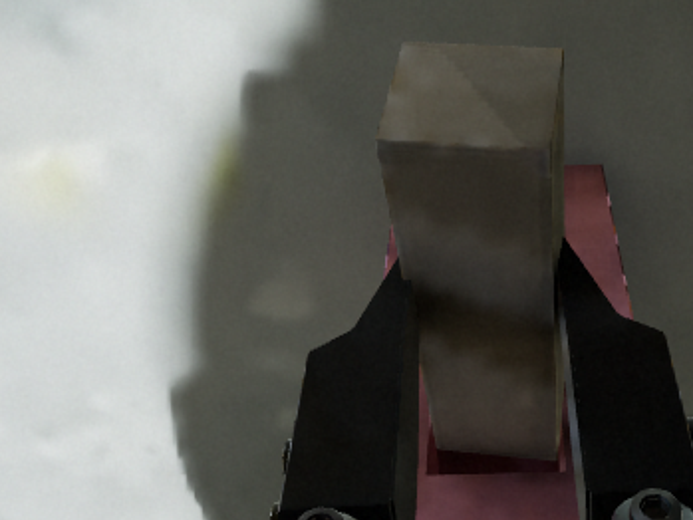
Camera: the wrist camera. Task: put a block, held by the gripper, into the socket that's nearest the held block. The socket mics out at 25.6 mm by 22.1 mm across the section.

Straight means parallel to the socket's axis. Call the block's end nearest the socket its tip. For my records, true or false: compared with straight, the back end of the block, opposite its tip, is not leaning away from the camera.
True
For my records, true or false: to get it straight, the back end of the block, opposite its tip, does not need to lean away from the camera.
False
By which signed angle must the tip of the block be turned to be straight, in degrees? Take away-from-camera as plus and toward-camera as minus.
-18°
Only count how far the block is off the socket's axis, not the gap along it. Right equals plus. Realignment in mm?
-1.6 mm
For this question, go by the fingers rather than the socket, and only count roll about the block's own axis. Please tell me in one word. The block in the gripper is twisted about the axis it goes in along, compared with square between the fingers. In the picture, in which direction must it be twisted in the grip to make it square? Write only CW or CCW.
CCW
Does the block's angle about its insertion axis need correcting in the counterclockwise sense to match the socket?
Yes.
